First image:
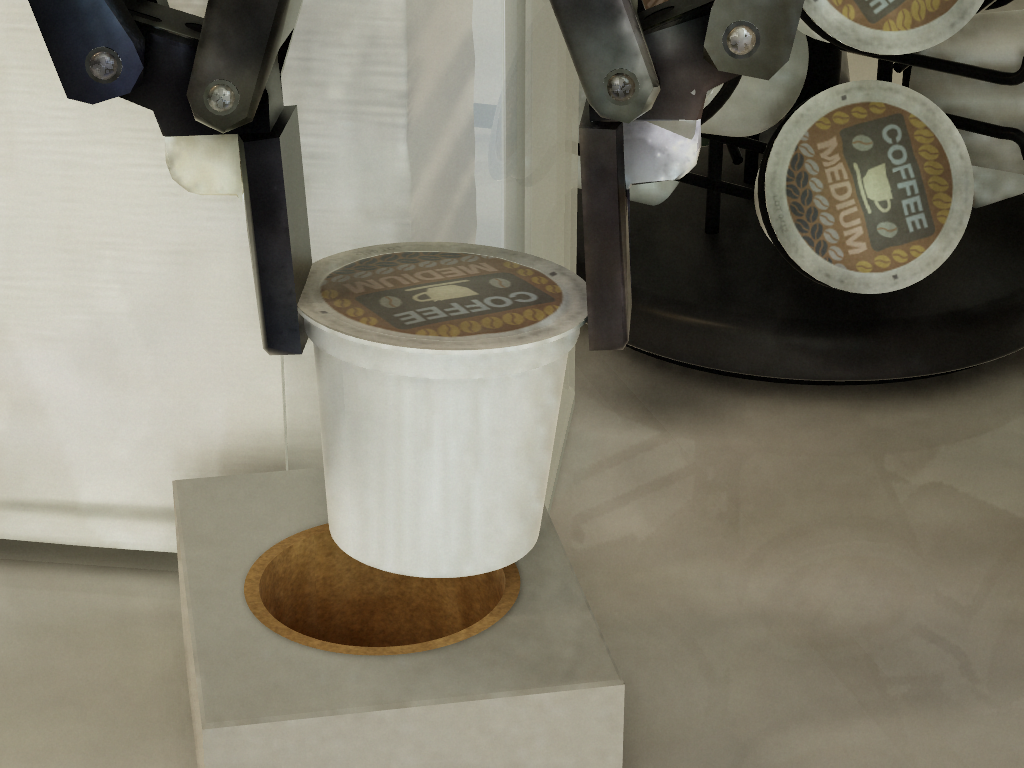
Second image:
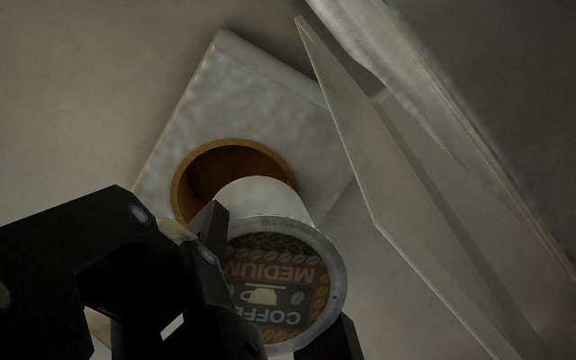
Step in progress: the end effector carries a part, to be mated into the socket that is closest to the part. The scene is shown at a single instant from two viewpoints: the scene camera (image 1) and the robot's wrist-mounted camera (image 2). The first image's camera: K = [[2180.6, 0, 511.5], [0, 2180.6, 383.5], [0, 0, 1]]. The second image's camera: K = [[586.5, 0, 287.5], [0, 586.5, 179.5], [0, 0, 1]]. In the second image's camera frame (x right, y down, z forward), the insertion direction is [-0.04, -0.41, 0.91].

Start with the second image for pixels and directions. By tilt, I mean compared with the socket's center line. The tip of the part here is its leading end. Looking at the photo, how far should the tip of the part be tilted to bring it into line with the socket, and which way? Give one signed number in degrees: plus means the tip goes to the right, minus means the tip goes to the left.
3.3°
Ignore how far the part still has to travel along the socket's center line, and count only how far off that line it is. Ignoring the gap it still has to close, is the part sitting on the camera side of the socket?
No
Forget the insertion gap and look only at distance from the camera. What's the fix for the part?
Move it toward the camera.
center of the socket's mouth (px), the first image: [382, 581]
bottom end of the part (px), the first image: [434, 531]
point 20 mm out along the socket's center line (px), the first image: [380, 480]
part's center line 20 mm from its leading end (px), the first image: [437, 427]
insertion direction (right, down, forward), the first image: [0.00, 0.91, 0.42]
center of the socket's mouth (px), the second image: [234, 198]
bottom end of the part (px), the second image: [256, 220]
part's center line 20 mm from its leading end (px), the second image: [259, 248]
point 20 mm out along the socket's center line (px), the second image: [232, 223]
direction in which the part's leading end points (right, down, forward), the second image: [-0.10, -0.41, 0.91]
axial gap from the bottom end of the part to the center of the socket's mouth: 9 mm
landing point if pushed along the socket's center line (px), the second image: [256, 209]
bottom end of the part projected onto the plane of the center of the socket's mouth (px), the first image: [434, 576]
